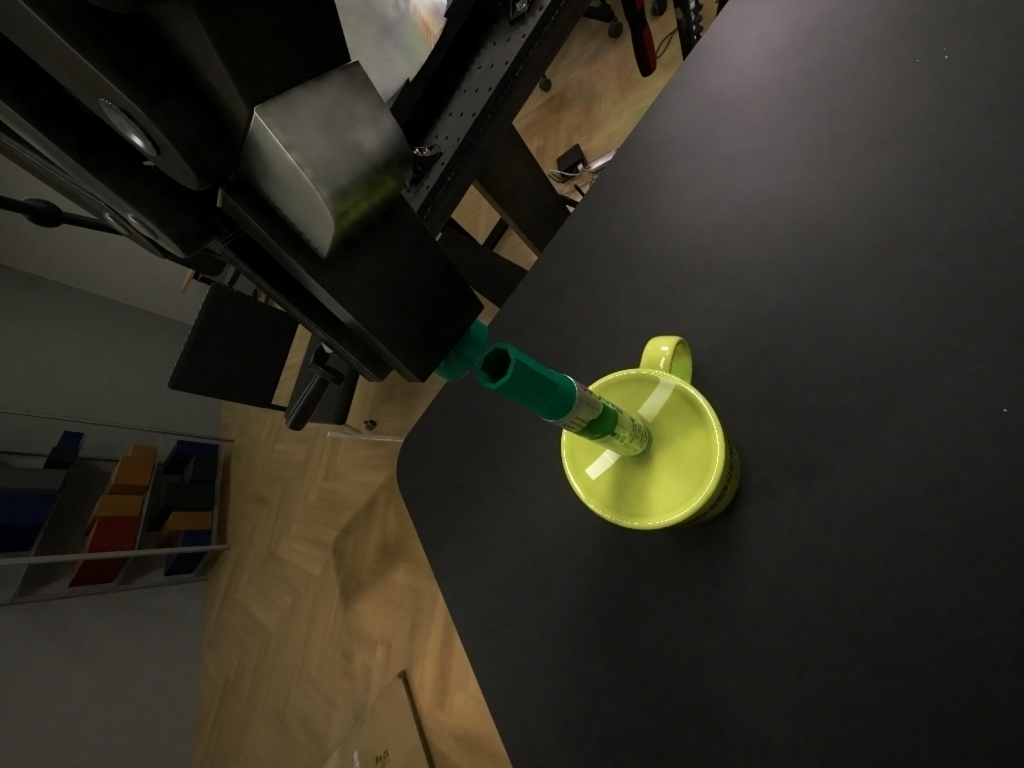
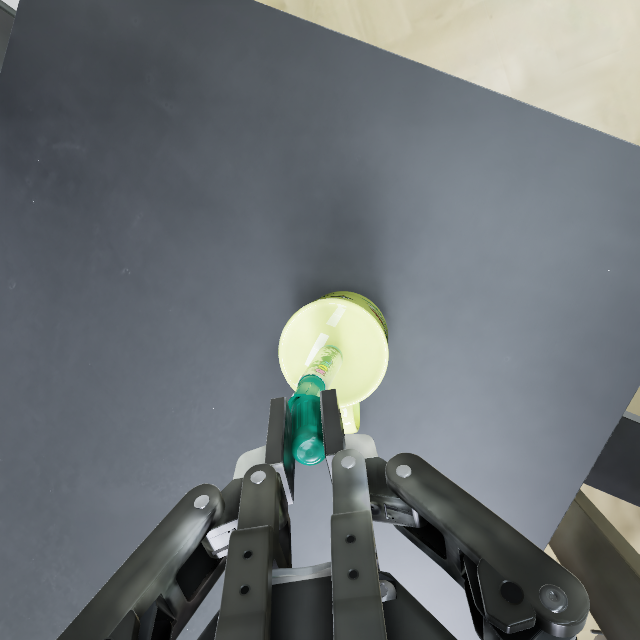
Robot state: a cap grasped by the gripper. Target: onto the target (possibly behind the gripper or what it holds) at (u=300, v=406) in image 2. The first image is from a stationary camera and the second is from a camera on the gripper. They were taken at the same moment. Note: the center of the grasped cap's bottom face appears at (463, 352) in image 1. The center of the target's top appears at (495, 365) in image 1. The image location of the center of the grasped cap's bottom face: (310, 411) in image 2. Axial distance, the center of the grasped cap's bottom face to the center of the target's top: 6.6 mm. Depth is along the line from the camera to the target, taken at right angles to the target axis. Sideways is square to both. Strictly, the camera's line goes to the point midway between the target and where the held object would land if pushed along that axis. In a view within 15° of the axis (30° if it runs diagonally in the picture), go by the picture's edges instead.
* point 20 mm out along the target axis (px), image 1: (435, 333)
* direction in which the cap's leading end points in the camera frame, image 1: [0.64, 0.47, 0.61]
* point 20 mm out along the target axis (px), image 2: (292, 420)
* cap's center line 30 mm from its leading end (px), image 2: (310, 447)
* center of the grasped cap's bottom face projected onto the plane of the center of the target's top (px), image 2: (312, 406)
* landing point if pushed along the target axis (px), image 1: (480, 361)
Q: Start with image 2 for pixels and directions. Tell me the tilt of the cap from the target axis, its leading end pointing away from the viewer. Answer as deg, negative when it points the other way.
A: -4
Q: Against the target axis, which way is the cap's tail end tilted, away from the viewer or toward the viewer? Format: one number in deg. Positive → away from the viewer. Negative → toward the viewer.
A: 4
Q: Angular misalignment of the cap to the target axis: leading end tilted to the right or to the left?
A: left
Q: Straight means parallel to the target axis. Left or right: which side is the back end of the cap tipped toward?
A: Right
